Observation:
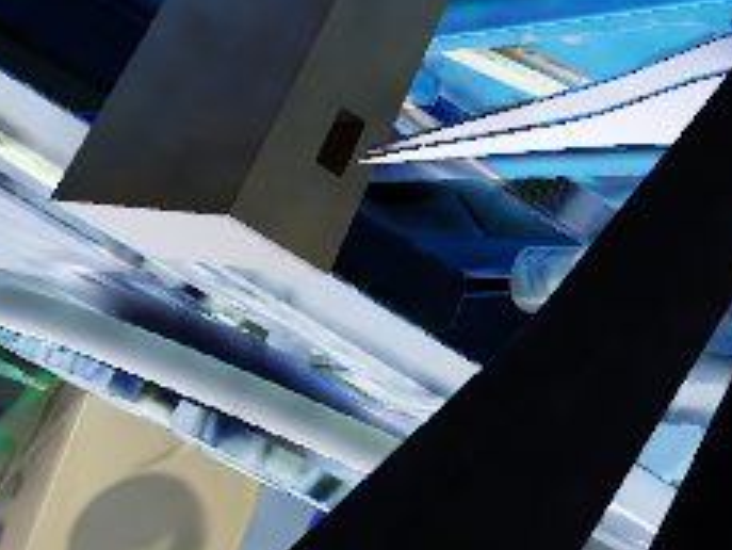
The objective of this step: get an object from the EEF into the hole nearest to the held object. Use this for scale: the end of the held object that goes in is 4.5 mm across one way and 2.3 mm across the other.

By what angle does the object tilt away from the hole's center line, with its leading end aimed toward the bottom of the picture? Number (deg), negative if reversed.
8
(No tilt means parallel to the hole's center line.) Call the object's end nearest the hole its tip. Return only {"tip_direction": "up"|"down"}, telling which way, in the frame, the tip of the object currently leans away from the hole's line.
{"tip_direction": "down"}
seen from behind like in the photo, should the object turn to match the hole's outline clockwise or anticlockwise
anticlockwise
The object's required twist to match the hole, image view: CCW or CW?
CCW
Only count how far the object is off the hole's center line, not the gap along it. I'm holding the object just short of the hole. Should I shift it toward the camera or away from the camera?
I should shift it toward the camera.
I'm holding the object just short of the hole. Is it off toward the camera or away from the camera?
It's off away from the camera.
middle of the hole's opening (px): [341, 141]
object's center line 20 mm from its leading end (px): [490, 131]
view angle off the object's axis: 38°
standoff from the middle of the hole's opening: 3.6 mm
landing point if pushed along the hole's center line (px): [345, 153]
